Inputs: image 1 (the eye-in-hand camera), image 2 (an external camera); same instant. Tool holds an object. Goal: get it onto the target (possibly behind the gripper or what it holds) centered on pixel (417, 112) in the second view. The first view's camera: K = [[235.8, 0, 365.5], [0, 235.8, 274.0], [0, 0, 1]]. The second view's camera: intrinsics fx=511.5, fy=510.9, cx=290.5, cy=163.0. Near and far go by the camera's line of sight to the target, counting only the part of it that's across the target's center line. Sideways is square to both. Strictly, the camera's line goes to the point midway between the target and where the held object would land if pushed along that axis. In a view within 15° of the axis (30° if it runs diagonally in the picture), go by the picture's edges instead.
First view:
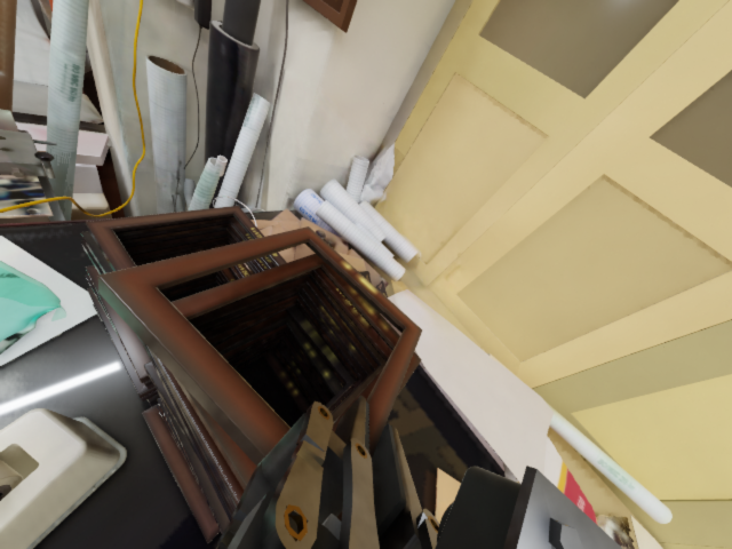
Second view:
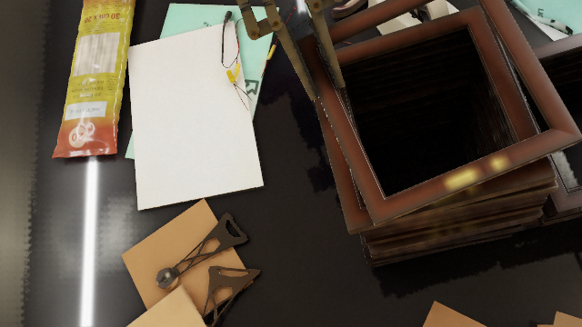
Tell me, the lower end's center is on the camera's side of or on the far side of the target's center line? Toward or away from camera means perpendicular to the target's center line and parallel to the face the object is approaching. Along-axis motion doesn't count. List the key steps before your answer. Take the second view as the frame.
The second view: lower end at (427, 92), target at (417, 112)
The first view: lower end at (310, 322), target at (313, 341)
Let g be the gap along the axis, d the offset away from the second view's camera, and s the offset to the right in the second view
s ≈ 8.5 mm
In the second view it looks 17.0 mm out along the axis: 0.43 g + 0.9 d - 0.02 s = 17.0
In the first view it looks 10.8 mm out along the axis: 0.52 g - 0.7 d + 0.49 s = 10.8
Solving: g = 23.4 mm, d = 7.9 mm
Answer: Far side
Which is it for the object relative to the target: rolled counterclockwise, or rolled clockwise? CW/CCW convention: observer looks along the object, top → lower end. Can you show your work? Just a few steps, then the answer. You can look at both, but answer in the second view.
Across its lower end, its midline runs from (333, 132) to (524, 50)
Matched to the target, that would run from (329, 120) to (530, 62)
So it's rolled about 8° counterclockwise
Answer: Counterclockwise
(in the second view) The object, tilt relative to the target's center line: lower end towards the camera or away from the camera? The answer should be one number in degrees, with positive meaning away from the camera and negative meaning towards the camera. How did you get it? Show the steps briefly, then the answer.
Lower end at (427, 92)
10 mm back along its center line: (428, 88)
If it were straight, that would be at (427, 86)
The difference has a component of 1.4 px towards the camera
At about 1.05 px/mm, that's 1.4 / 1.05 = 1.3 mm
Its top leans asin(1.3 / 10) = 7° that way, so its lower end points away from the camera
Answer: 7
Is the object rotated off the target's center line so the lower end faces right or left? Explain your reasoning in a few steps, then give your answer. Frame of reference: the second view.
Lower end at (427, 92)
10 mm back along its center line: (428, 88)
If it were straight, that would be at (427, 86)
The difference has a component of 0.7 px right
At about 1.22 px/mm, that's 0.7 / 1.22 = 0.6 mm
Its top leans asin(0.6 / 10) = 3° that way, so its lower end points left
Answer: Left
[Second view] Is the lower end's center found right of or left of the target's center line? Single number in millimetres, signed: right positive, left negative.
8.5
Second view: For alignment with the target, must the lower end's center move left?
Yes
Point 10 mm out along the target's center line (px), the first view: (316, 336)
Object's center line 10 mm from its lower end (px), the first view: (315, 315)
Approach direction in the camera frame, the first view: [-0.47, 0.62, 0.63]
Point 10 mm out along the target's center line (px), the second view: (417, 107)
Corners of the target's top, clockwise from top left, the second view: (303, 59), (479, 4), (557, 176), (348, 231)
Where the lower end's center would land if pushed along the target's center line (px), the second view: (427, 104)
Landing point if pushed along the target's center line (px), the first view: (301, 335)
